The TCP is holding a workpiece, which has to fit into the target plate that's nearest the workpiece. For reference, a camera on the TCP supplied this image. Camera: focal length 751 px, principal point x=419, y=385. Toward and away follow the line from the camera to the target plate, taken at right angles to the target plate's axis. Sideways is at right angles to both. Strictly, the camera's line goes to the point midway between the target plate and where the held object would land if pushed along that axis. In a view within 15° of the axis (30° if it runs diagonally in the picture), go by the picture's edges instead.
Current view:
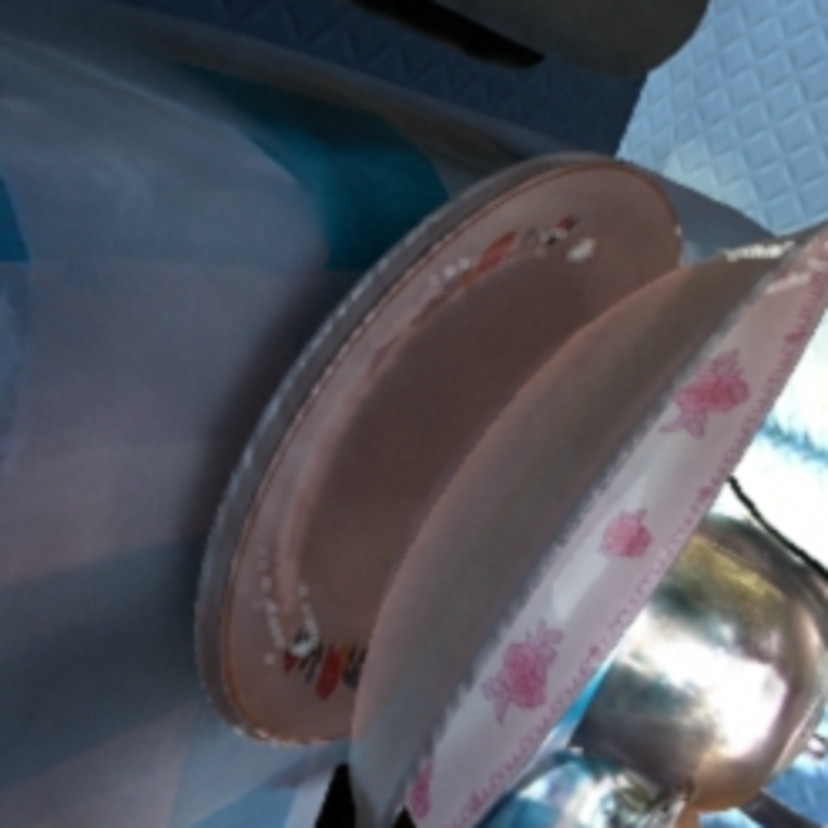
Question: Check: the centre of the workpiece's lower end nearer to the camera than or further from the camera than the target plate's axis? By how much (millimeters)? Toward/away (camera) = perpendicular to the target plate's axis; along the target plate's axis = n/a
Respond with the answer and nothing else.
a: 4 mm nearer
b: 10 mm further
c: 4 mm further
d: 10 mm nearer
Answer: d

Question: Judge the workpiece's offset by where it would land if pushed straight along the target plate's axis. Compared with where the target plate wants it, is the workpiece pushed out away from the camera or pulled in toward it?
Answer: Pulled in

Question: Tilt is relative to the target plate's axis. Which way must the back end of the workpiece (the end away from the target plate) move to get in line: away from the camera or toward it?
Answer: Toward it

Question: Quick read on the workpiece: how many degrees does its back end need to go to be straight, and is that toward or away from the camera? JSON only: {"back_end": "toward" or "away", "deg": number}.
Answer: {"back_end": "toward", "deg": 7}

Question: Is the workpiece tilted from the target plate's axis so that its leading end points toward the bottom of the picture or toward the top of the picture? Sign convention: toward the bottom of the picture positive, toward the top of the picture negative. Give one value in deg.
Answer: -1

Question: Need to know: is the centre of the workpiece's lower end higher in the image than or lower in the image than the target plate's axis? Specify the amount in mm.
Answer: 2 mm higher

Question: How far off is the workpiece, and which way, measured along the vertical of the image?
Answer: 2 mm toward the top
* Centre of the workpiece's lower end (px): x=513, y=493
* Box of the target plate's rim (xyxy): [240, 198, 662, 735]
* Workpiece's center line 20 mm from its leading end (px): x=579, y=540
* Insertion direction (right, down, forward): [-0.70, -0.46, 0.54]
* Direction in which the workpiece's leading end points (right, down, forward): [-0.74, -0.51, 0.44]
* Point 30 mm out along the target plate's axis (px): x=582, y=550
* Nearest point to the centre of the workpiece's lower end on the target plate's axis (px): x=521, y=507
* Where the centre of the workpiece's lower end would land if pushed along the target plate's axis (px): x=483, y=472
